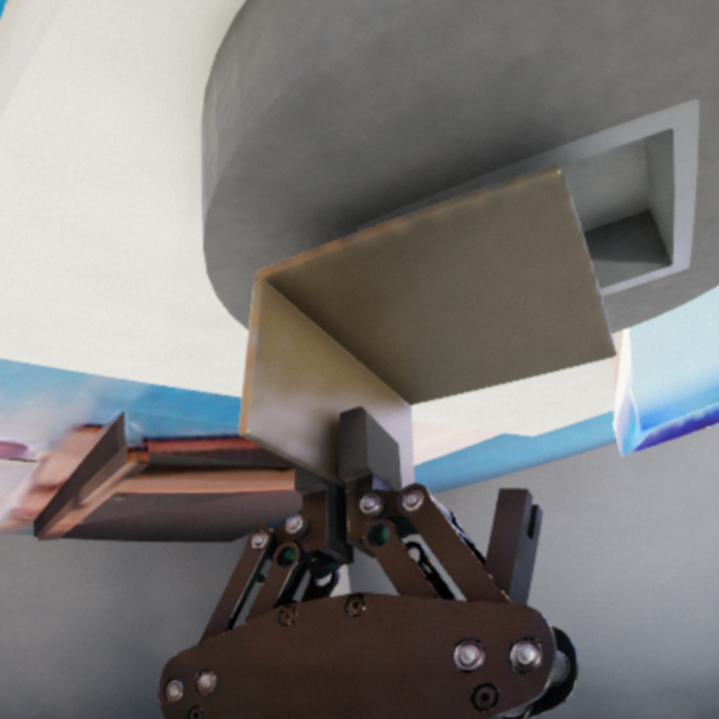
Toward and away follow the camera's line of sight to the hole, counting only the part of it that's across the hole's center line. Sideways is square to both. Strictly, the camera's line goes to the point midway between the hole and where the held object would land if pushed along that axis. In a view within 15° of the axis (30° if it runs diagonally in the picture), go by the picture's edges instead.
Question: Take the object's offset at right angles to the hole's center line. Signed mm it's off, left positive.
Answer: 31.5 mm

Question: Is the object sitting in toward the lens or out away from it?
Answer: in

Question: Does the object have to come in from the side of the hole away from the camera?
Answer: No

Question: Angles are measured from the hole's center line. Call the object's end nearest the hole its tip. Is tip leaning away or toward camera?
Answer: away

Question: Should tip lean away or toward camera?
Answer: toward

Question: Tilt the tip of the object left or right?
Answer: Left

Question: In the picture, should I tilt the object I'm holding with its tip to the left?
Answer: Yes
